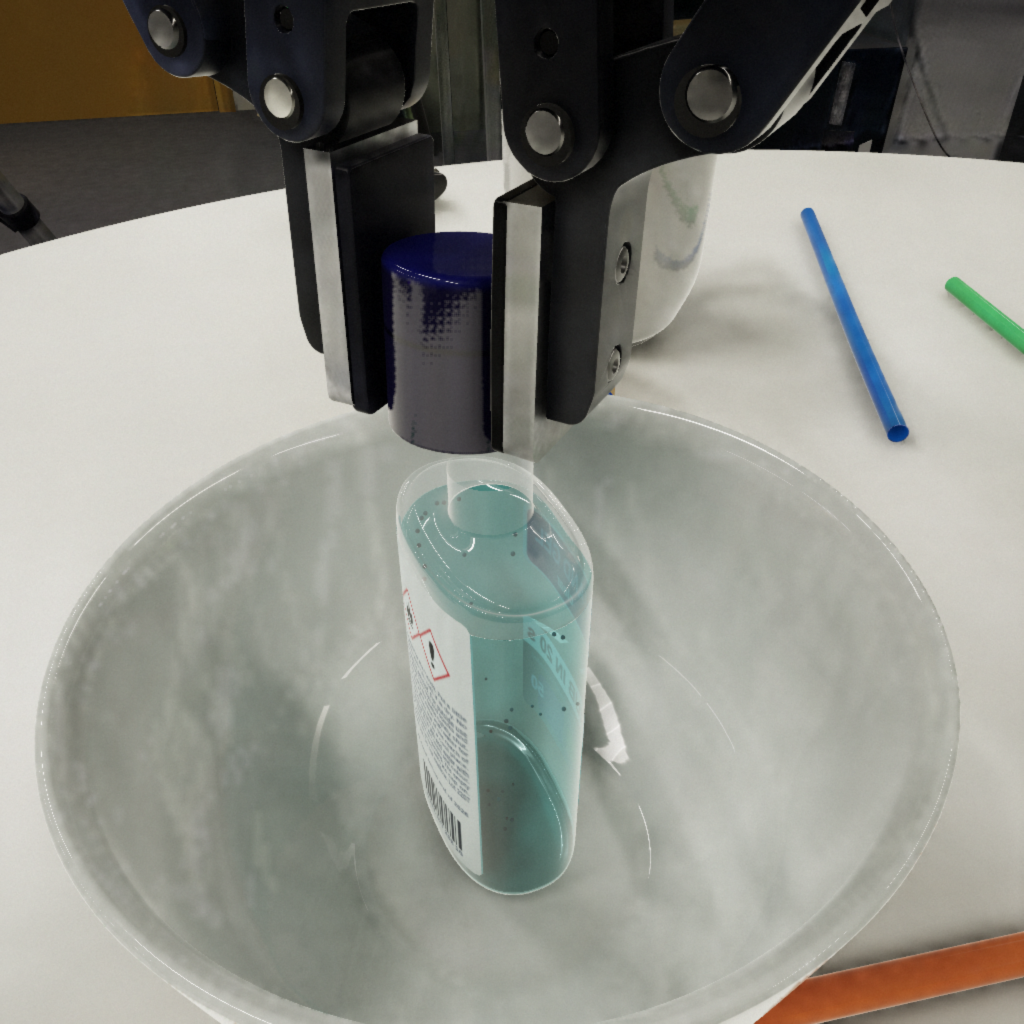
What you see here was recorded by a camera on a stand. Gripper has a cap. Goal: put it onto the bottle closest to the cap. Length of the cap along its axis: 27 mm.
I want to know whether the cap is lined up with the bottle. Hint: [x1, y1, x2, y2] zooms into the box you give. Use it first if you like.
[110, 60, 670, 620]
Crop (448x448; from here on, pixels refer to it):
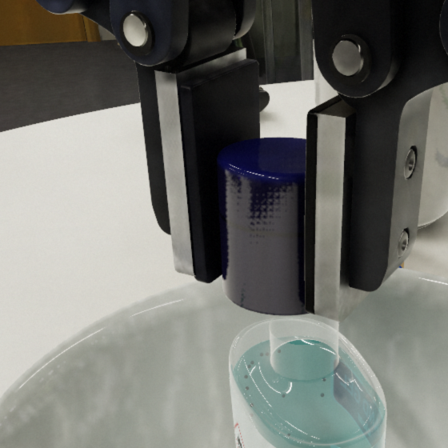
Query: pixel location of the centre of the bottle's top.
(303, 359)
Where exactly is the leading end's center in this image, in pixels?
(283, 288)
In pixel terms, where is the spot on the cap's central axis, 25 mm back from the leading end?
(285, 162)
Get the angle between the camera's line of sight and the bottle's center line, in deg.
53°
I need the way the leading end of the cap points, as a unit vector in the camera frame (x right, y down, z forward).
[-0.04, 0.85, 0.52]
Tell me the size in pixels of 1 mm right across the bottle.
4.5
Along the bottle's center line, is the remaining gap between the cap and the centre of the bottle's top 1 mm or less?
No
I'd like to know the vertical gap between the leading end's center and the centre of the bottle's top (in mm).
23 mm
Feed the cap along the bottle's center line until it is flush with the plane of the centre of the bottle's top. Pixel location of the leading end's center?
(287, 377)
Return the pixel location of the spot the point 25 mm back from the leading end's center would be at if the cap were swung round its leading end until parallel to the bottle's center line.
(278, 166)
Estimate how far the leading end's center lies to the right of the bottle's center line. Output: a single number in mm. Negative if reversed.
-4
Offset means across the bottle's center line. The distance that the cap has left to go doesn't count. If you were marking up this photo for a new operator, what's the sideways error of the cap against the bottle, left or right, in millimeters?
Left, 4 mm
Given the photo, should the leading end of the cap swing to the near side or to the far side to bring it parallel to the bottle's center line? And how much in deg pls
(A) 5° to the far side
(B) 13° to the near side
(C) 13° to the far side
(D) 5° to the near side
A
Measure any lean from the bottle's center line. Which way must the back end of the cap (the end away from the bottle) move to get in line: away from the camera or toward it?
Toward it
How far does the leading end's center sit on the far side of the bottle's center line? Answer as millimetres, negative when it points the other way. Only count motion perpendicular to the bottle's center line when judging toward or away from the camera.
-6
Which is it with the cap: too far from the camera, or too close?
Too close to the camera, 6 mm.
